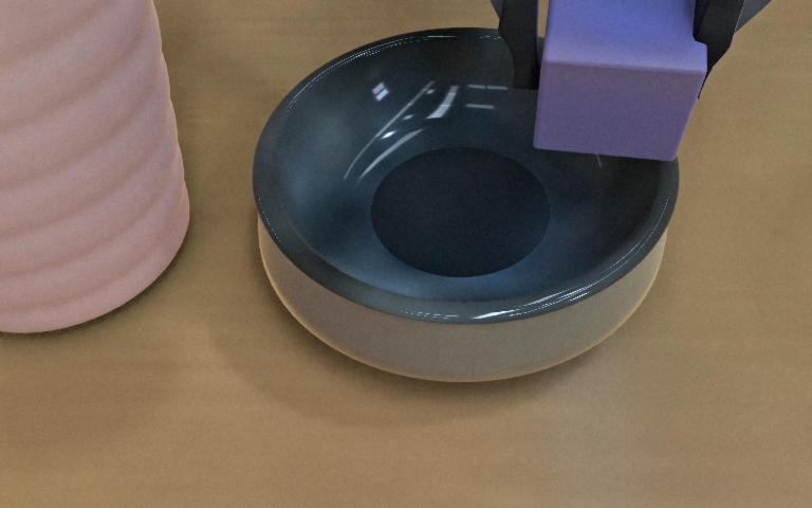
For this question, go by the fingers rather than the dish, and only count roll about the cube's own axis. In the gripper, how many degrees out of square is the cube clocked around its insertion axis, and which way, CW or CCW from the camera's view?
2° CW

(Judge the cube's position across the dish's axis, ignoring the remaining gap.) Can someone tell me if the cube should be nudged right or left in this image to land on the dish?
It should be nudged left.

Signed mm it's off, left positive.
-29.9 mm

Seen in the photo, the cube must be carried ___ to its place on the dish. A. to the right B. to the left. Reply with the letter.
B

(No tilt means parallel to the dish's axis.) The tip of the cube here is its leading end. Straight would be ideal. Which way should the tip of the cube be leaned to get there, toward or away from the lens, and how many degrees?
Toward the lens, 12°

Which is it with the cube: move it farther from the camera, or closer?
Move it closer to the camera, 12.5 mm.

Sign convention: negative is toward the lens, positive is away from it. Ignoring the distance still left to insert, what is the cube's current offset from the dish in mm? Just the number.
12.5

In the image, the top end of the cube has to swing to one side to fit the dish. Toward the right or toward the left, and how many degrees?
Toward the right, 2°
